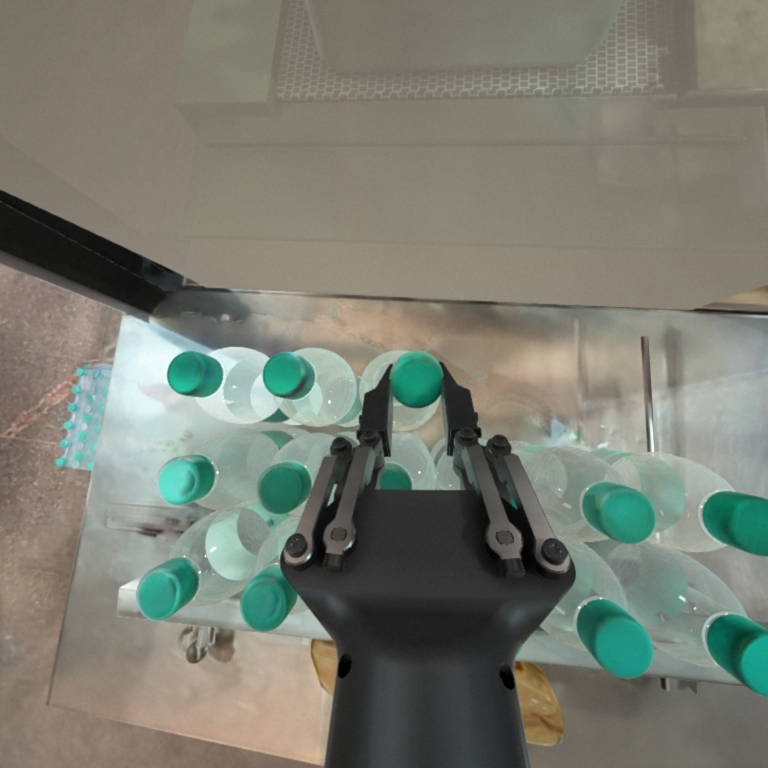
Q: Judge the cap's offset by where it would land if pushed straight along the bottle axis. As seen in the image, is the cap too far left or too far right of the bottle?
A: Too far right
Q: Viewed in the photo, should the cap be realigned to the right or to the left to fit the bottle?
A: Left
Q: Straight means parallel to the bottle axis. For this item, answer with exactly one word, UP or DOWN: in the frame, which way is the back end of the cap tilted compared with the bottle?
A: DOWN
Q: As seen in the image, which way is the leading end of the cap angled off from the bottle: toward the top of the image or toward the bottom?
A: top
